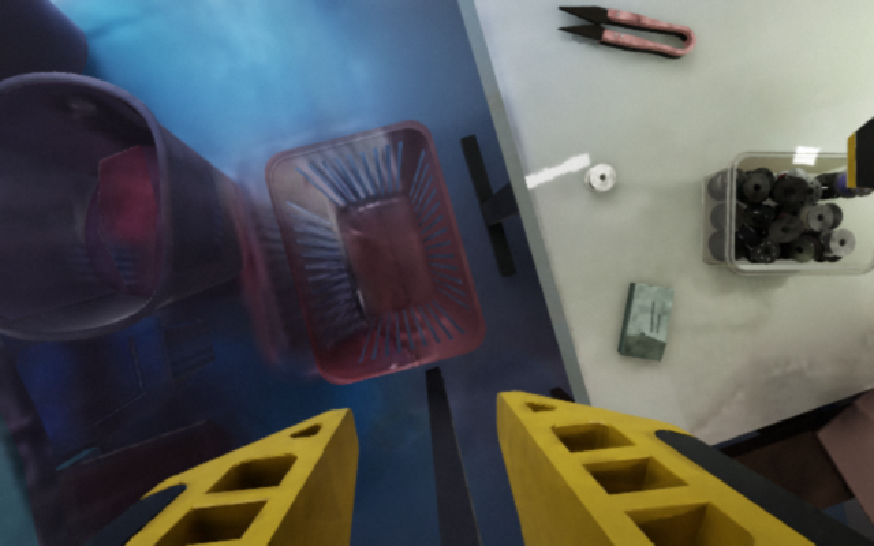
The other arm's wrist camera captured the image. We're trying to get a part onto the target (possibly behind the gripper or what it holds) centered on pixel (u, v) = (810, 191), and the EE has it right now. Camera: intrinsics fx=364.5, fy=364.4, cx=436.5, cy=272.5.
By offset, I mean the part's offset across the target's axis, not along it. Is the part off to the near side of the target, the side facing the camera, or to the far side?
near

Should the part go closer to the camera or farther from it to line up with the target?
Farther

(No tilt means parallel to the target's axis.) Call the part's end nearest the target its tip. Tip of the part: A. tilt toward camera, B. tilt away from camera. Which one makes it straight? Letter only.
A

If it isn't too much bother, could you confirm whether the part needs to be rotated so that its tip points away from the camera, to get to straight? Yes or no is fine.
No
